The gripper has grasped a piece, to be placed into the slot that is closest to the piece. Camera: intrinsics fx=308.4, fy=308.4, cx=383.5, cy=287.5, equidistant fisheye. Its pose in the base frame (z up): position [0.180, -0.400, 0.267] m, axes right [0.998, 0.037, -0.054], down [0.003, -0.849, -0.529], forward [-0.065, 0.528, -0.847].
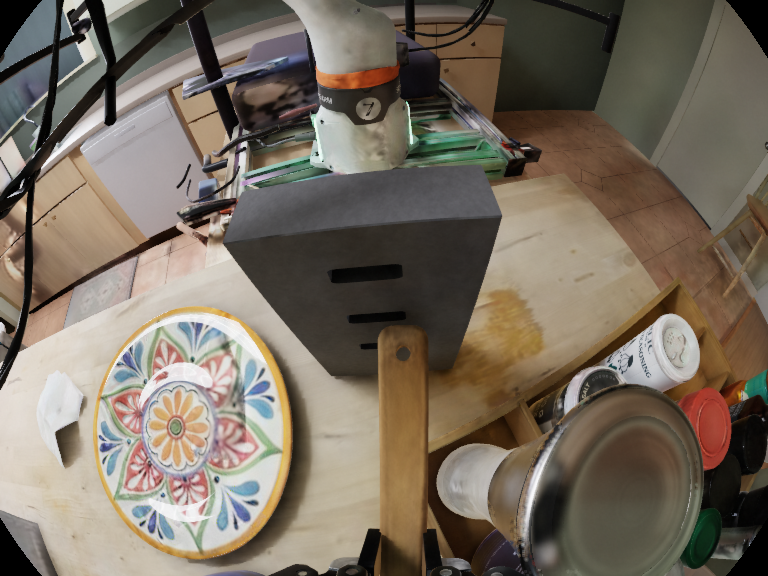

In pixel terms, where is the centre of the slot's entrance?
(376, 317)
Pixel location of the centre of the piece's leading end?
(402, 326)
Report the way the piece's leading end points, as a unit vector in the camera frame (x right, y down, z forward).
[0.01, -0.91, 0.41]
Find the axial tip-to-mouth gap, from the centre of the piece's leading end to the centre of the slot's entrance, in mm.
6.4 mm
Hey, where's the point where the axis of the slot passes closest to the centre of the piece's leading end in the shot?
(376, 328)
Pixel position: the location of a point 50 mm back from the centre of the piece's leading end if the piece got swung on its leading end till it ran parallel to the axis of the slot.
(408, 418)
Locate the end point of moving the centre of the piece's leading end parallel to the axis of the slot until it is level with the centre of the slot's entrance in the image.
(402, 316)
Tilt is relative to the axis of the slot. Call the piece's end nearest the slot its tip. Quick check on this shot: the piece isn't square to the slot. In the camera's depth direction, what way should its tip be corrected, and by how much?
Away from the camera, 8°
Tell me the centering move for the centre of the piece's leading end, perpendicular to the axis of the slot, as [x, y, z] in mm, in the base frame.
[-14.2, -1.0, -0.3]
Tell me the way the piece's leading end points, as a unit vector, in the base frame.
[-0.02, 0.99, 0.14]
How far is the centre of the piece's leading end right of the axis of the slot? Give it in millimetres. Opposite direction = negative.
14.2
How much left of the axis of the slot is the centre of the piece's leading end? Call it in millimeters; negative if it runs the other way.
-14.2
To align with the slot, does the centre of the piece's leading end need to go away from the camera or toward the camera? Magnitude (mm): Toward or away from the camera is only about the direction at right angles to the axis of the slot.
Away, 0.6 mm
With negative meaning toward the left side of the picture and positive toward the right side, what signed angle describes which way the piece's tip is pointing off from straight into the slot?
+3°
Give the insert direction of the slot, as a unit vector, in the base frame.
[-0.07, 1.00, 0.00]
